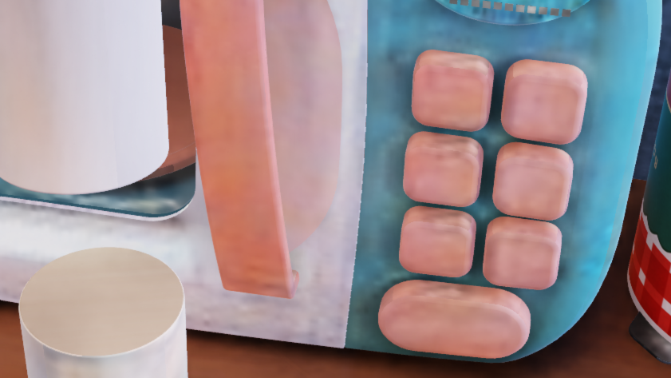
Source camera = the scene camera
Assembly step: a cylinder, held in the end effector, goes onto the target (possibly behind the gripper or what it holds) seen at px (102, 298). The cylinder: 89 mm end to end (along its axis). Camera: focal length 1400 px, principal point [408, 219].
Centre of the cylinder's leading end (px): [80, 153]
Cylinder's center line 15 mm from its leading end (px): [72, 72]
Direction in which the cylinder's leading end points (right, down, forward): [-0.03, 0.87, 0.50]
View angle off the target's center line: 48°
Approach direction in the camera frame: [-0.07, 0.77, 0.63]
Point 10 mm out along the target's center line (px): [98, 257]
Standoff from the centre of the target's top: 30 mm
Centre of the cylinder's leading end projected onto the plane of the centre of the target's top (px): [92, 284]
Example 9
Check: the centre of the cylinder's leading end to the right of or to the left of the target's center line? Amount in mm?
Left, 2 mm
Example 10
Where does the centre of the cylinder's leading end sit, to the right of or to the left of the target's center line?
Left
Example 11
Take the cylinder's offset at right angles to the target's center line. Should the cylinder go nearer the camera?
Yes
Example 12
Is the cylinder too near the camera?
No
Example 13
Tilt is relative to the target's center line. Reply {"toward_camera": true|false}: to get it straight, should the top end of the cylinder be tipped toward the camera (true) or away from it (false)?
{"toward_camera": true}
